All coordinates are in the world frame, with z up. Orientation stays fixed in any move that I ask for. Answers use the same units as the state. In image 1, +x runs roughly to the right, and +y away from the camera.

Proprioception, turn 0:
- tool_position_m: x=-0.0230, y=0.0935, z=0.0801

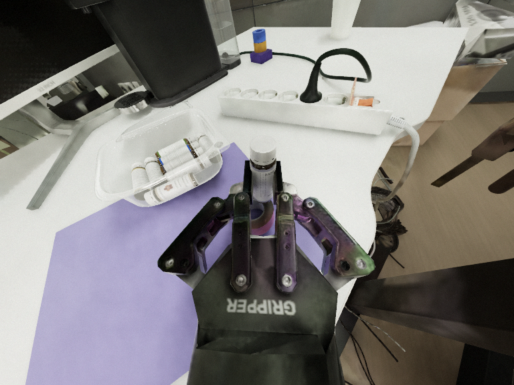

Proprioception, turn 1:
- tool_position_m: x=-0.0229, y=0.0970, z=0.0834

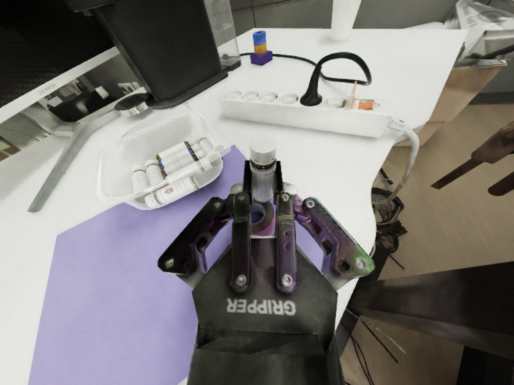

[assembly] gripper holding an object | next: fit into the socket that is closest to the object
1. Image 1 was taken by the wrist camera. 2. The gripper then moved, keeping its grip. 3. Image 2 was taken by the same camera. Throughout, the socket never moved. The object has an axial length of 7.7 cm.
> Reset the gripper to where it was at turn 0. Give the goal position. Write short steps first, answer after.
Now at x=-0.0229, y=0.0970, z=0.0834
Move by x=-0.0001, y=-0.0035, z=-0.0033
x: -0.0229 - 0.0001 = -0.0230
y: 0.0970 - 0.0035 = 0.0935
z: 0.0834 - 0.0033 = 0.0801
Answer: x=-0.0230, y=0.0935, z=0.0801
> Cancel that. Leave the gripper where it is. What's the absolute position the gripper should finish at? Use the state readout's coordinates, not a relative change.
x=-0.0229, y=0.0970, z=0.0834
